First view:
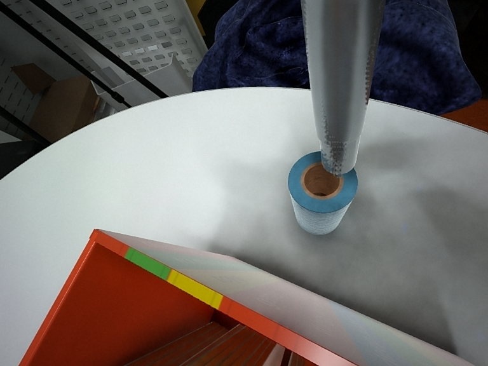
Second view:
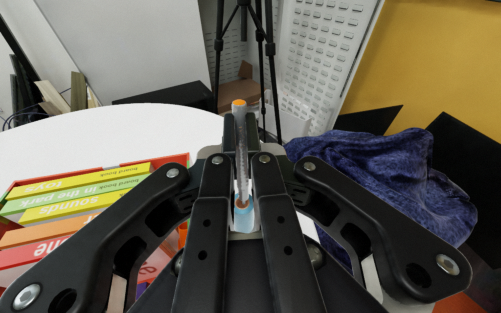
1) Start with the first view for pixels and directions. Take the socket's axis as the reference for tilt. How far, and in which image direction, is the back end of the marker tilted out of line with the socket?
5° to the left
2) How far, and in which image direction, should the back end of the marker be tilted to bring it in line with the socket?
5° to the right
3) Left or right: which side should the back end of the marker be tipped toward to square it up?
Right
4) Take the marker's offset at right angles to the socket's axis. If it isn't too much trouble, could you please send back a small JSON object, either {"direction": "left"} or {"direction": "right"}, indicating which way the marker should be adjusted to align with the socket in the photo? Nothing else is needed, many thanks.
{"direction": "left"}
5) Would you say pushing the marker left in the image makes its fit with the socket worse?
No
